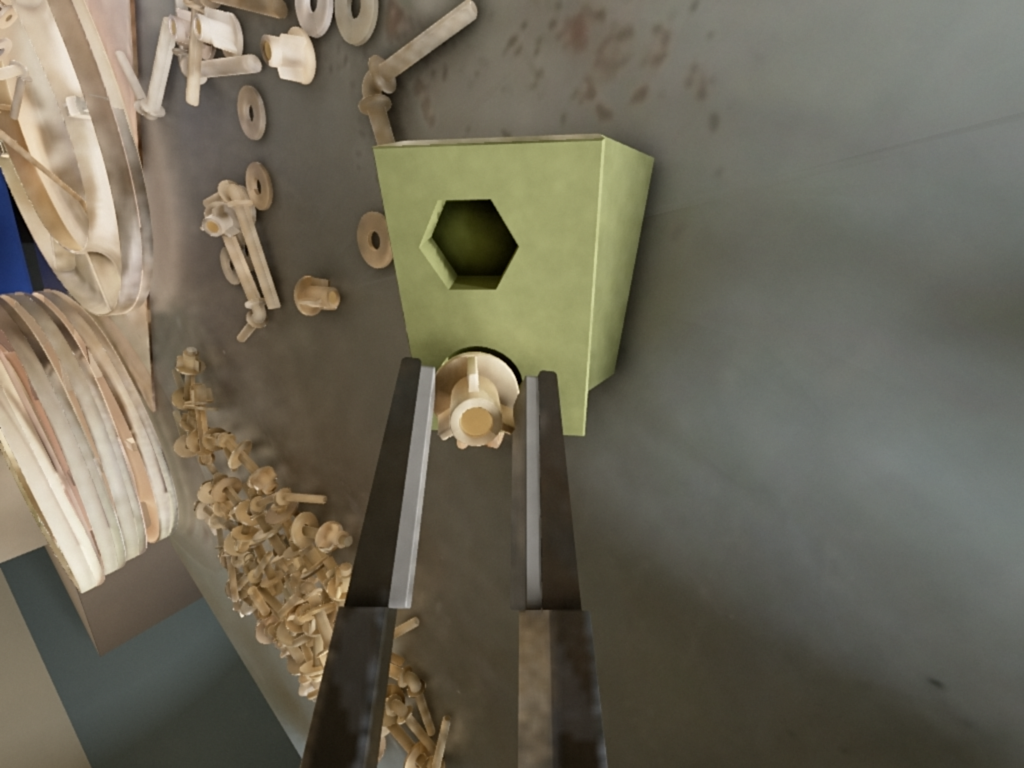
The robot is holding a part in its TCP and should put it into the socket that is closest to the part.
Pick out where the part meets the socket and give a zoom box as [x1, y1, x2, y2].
[390, 270, 610, 490]
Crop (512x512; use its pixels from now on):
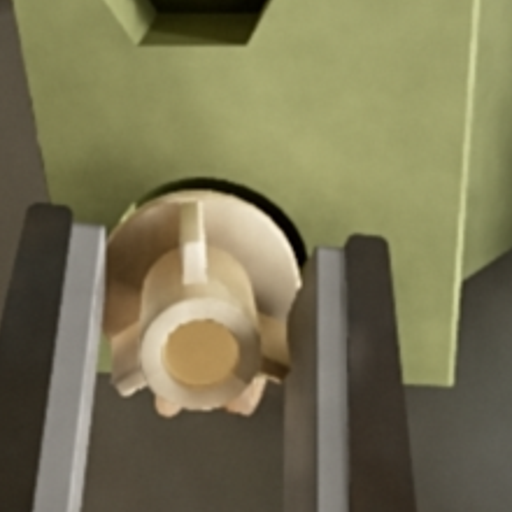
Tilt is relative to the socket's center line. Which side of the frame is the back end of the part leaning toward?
Right
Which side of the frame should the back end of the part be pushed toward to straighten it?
Left
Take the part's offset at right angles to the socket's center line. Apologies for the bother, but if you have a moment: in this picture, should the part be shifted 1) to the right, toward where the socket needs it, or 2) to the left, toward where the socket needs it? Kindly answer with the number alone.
1
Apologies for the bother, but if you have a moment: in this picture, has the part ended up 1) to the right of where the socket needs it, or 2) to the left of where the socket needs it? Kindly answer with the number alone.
2
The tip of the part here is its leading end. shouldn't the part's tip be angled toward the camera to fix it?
yes
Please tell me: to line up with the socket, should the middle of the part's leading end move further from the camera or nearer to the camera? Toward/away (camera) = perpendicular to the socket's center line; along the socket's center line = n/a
Further
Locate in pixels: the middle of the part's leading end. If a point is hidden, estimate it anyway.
[196, 287]
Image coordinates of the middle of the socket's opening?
[211, 265]
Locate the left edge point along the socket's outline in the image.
[116, 234]
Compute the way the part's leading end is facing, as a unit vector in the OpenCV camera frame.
[-0.10, -0.35, 0.93]
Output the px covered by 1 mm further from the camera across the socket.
6.6
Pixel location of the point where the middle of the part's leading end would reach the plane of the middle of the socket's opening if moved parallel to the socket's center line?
[209, 249]
